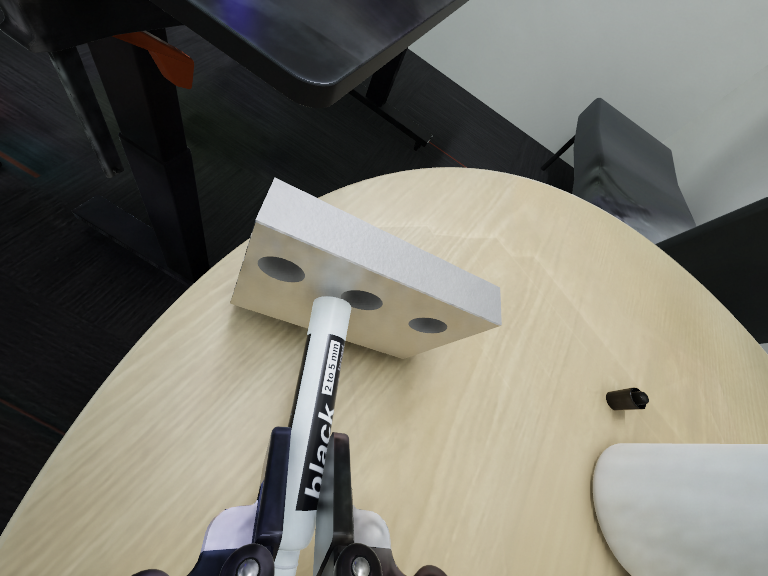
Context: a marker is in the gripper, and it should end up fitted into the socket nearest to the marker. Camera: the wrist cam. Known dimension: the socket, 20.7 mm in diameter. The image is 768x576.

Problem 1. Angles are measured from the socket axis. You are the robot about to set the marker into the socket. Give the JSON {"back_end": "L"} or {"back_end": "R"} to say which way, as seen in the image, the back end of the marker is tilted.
{"back_end": "R"}
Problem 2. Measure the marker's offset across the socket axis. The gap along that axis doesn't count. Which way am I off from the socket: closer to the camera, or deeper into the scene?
Deeper into the scene.
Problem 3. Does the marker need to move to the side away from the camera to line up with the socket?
No
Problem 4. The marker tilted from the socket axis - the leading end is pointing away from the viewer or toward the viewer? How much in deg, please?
0 deg
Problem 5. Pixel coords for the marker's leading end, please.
(332, 304)
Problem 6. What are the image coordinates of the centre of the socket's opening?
(361, 300)
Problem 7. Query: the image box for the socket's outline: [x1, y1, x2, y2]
[340, 290, 382, 310]
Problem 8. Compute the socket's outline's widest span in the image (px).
42 px
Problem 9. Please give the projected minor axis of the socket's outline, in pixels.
19 px
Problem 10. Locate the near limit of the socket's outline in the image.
(364, 291)
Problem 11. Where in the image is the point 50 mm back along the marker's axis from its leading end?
(312, 414)
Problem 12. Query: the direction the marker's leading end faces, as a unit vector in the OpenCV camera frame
[0.09, -0.88, 0.47]
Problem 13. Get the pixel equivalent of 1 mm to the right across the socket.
2.1
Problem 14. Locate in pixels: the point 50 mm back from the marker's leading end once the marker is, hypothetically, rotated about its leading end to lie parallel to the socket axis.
(305, 412)
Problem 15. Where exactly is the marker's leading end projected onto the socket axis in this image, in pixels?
(360, 307)
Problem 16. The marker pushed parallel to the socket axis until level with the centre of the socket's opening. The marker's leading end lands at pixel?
(334, 297)
